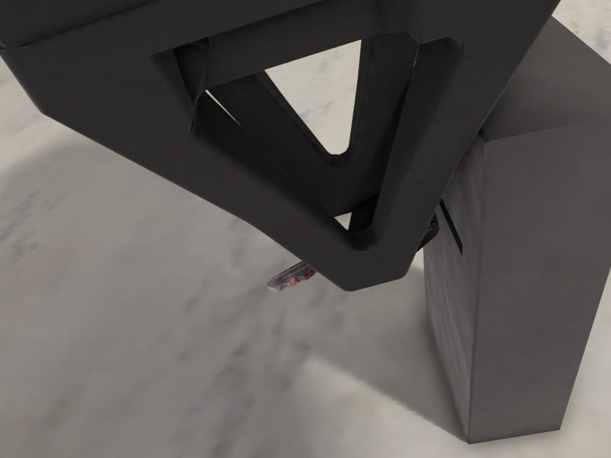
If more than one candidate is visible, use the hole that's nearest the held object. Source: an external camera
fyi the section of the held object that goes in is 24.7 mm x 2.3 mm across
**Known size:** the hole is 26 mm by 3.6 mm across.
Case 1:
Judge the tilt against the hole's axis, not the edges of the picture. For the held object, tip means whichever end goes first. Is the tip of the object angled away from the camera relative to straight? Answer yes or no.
no
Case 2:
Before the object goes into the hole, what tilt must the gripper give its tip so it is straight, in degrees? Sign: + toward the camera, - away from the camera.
-13.9°
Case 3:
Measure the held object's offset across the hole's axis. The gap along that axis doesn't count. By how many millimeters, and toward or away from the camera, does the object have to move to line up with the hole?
2 mm toward the camera.
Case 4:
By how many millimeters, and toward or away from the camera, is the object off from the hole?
2 mm away from the camera.
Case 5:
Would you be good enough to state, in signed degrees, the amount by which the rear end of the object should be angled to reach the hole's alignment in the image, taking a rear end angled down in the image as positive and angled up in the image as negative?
-16.2°
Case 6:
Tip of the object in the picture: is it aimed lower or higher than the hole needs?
higher
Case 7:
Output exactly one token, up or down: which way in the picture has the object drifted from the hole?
up
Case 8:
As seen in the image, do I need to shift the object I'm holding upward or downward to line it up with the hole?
downward
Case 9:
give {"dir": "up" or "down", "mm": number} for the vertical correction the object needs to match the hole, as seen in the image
{"dir": "down", "mm": 2}
